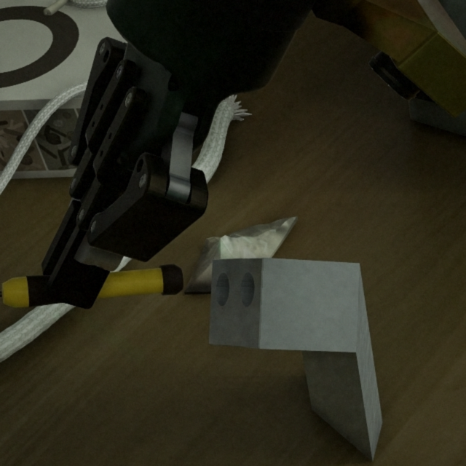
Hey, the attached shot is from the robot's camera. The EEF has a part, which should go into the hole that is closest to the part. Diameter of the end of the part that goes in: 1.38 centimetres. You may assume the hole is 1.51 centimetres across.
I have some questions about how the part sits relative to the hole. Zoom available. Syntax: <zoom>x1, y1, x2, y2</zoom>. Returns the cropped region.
<zoom>70, 160, 280, 370</zoom>
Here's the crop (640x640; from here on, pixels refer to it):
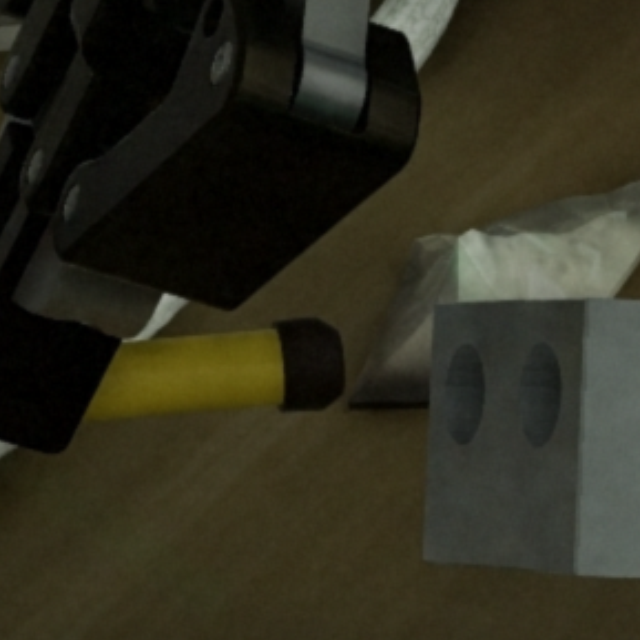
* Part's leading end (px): (338, 361)
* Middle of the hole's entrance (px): (464, 394)
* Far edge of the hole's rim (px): (444, 393)
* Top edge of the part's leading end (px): (335, 320)
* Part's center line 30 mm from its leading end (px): (136, 378)
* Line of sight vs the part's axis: 80.9°
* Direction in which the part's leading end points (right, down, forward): [0.98, -0.08, 0.19]
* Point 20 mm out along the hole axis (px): (340, 388)
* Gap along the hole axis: 22.8 mm
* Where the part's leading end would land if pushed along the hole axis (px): (481, 369)
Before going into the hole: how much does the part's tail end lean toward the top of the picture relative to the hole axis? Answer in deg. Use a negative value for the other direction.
-7.7
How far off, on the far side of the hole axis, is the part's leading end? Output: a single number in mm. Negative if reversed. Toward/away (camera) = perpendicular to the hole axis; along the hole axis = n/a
-5.8
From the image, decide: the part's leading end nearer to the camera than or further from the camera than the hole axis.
Nearer
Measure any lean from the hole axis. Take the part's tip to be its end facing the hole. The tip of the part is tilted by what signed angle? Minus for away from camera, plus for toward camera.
+12.7°
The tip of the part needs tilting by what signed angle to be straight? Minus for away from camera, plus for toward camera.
-12.7°
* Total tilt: 14.8°
